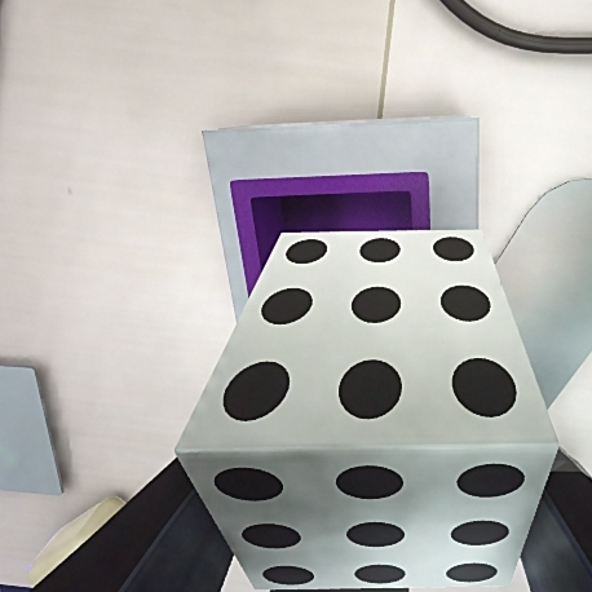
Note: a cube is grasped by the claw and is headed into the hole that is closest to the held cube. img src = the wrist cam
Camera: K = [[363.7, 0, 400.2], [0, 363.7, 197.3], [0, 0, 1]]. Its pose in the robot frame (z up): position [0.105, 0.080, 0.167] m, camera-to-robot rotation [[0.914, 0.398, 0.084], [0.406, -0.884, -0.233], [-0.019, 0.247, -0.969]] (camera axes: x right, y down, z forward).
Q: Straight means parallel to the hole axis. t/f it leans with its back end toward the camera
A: false
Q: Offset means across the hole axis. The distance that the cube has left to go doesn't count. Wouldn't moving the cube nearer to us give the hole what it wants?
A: No
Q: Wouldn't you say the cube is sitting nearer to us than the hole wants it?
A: Yes
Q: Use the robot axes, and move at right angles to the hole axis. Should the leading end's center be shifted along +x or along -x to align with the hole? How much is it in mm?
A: 18.4 mm -x
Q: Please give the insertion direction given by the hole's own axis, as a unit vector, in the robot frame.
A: [0.00, 0.00, -1.00]
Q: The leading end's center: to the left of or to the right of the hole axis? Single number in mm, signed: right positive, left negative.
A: 19.6
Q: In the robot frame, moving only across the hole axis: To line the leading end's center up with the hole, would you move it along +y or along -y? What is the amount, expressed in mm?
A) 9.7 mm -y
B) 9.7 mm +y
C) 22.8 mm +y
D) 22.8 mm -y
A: A
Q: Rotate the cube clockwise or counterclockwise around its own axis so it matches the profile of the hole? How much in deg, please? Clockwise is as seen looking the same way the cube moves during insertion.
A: 2° counterclockwise
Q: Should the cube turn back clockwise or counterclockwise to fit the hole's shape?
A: counterclockwise
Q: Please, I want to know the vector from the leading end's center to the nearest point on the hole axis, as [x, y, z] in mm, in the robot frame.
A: [-18.4, -9.7, 0.0]
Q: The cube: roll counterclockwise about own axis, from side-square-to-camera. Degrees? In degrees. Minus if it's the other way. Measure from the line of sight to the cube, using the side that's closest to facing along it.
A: 4
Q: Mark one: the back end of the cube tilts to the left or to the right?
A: right
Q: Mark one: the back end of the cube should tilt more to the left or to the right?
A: left
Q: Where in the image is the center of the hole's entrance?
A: [337, 268]
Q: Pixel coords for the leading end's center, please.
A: [385, 303]
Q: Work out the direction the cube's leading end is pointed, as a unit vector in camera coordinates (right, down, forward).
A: [-0.01, -0.48, 0.88]
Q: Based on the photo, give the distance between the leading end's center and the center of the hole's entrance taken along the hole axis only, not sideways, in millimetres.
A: 28.3
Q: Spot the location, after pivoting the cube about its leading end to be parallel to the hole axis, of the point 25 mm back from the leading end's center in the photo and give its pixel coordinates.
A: [379, 356]
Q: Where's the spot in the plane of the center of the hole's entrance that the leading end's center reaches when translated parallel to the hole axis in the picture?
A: [389, 265]
